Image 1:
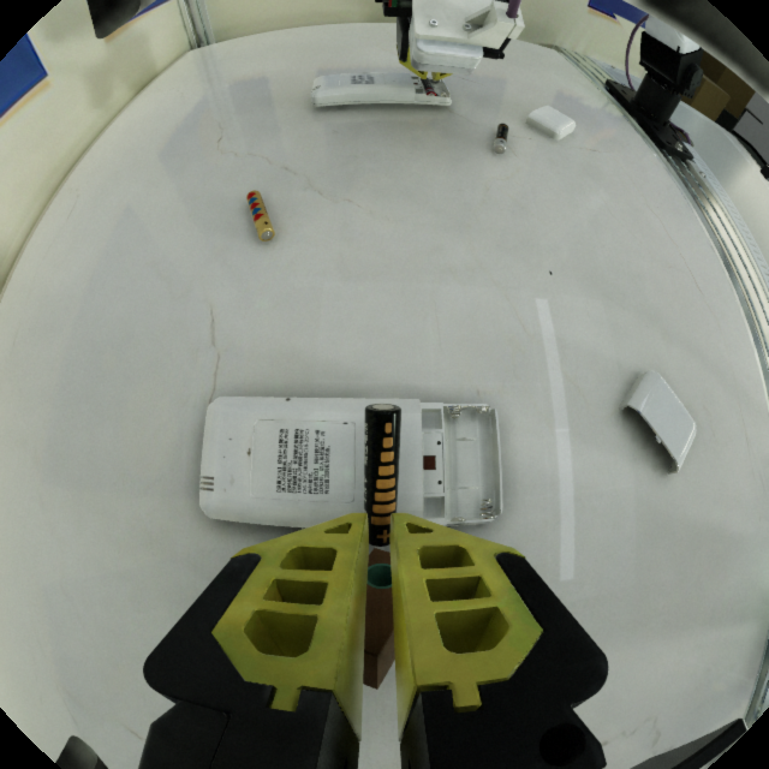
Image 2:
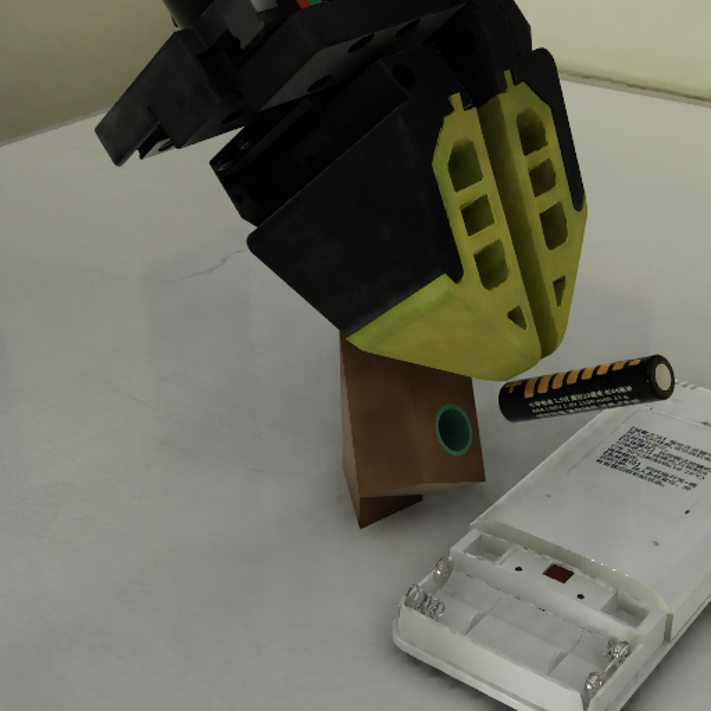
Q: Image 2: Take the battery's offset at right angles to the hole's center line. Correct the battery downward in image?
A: Yes
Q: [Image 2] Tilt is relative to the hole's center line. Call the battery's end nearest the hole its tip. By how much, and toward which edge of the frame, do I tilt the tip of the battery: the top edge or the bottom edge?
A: 4° toward the bottom edge
